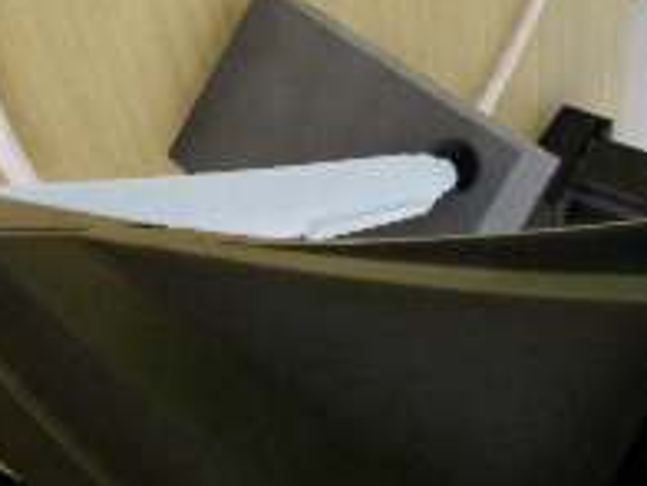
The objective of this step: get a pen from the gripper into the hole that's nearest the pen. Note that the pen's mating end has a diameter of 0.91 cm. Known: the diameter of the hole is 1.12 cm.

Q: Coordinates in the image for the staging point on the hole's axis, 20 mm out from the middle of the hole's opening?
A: (404, 159)
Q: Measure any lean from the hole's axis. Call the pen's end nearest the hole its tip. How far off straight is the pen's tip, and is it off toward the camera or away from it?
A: 2°, away from the camera
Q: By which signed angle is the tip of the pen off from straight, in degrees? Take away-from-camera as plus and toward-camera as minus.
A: +2°
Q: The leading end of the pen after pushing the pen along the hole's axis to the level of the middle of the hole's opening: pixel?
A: (444, 175)
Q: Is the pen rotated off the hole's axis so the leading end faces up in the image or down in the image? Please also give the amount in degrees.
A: up, 7°
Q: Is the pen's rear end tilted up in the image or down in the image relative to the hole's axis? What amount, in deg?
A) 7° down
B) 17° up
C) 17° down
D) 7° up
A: A
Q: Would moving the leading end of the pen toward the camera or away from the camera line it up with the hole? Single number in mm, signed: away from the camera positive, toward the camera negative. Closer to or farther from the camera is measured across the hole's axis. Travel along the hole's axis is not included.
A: -1.2
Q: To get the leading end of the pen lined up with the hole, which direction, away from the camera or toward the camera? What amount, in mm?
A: toward, 1.2 mm
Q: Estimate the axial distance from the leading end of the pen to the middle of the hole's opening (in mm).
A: 1.5 mm
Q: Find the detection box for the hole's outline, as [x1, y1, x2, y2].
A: [425, 138, 478, 194]
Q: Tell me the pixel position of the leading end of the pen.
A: (441, 175)
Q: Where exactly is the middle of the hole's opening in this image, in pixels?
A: (451, 166)
